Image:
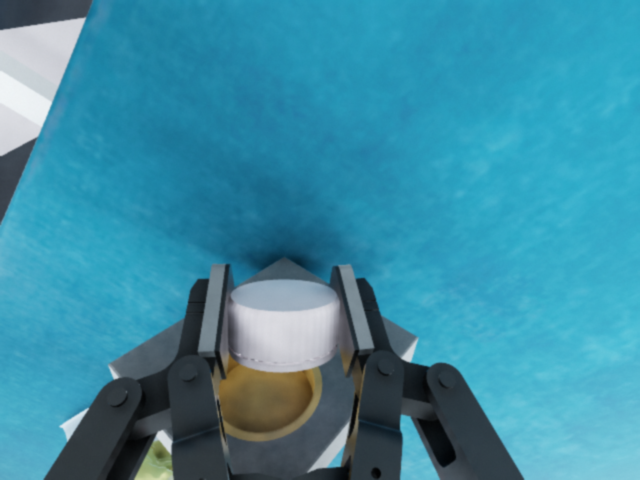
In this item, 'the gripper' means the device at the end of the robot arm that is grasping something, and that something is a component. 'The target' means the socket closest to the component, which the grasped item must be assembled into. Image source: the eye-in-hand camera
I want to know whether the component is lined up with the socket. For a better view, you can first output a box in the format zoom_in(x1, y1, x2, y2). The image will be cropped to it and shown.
zoom_in(150, 160, 470, 480)
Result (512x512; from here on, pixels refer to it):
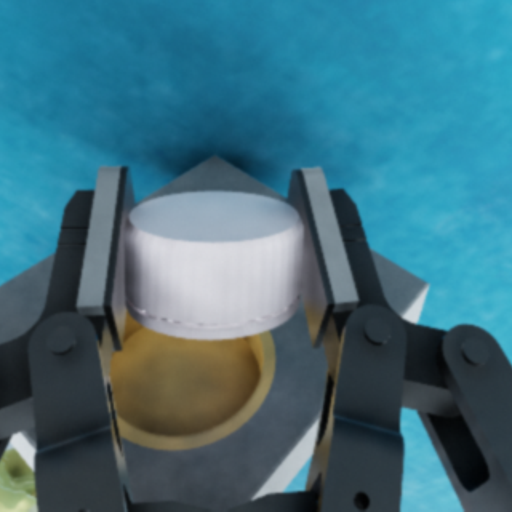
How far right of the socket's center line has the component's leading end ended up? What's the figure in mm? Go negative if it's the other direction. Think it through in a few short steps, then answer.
Leading end at (214, 298), socket at (182, 355)
Gap along the axis ≈ 38.9 mm
Pushed straight in, it lands at (212, 390)
Its miss has a component of 30.3 px right
Scale that way ≈ 3.56 px/mm
Offset = 30.3 / 3.56 = 8.5 mm
=> 8.5
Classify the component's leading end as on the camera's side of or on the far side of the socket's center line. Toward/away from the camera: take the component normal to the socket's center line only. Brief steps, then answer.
Leading end at (214, 298), socket at (182, 355)
Gap along the axis ≈ 38.9 mm
Pushed straight in, it lands at (212, 390)
Its miss has a component of 37.4 px towards the camera
Scale that way ≈ 3.19 px/mm
Offset = 37.4 / 3.19 = 11.7 mm
=> Camera's side
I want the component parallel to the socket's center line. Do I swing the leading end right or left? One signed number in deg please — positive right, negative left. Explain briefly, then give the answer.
Leading end at (214, 298)
20 mm back along its center line: (215, 217)
If it were straight, that would be at (214, 238)
The difference has a component of 1.6 px right
At about 4.42 px/mm, that's 1.6 / 4.42 = 0.4 mm
Its rear end leans asin(0.4 / 20) = 1° that way, so its leading end points left
=> 1
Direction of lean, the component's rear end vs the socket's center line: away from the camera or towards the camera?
Away
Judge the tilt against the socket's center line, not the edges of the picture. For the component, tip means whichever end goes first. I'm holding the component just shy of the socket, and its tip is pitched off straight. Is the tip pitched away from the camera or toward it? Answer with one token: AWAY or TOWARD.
TOWARD
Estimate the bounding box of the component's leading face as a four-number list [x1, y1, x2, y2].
[125, 264, 299, 342]
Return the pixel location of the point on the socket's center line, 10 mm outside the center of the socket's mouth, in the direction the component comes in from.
(181, 333)
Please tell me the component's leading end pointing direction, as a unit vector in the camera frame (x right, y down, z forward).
[-0.03, 0.99, 0.16]
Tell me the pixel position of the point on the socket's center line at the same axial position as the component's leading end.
(178, 262)
